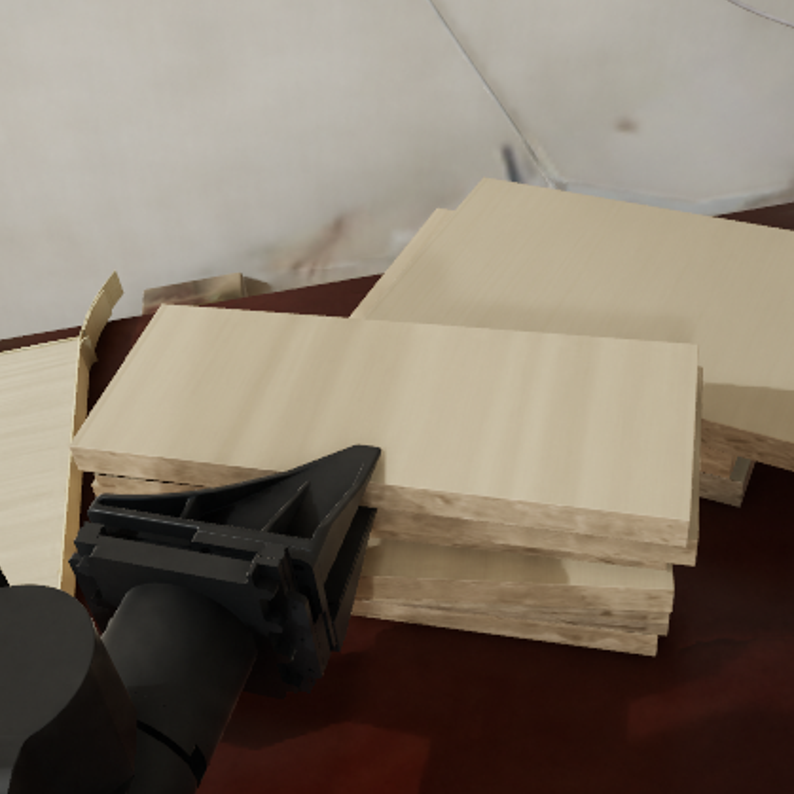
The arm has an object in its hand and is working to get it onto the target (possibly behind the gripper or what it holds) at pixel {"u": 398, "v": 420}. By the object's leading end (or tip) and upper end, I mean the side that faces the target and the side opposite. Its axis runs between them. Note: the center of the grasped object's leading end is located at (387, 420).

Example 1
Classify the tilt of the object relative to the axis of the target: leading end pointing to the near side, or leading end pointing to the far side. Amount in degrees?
0°

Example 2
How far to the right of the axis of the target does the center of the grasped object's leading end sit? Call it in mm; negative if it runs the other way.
-5.2

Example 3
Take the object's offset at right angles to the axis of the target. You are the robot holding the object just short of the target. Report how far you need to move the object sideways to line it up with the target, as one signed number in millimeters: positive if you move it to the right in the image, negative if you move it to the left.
+5.2 mm

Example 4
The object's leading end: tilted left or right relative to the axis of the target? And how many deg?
1° left

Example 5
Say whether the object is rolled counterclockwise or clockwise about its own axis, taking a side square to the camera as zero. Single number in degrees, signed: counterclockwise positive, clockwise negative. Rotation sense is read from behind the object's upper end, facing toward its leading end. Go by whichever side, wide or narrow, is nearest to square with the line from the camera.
-20

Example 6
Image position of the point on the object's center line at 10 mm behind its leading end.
(385, 405)

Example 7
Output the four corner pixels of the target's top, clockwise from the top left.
(178, 331), (703, 365), (699, 541), (92, 475)

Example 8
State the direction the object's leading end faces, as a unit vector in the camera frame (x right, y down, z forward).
[0.12, 0.75, 0.65]

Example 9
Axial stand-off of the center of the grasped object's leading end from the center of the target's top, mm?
3.9 mm

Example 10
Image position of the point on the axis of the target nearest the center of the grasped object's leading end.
(397, 414)

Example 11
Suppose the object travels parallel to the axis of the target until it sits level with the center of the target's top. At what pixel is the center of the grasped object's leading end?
(388, 426)

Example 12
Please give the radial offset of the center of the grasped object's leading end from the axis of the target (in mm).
6.1
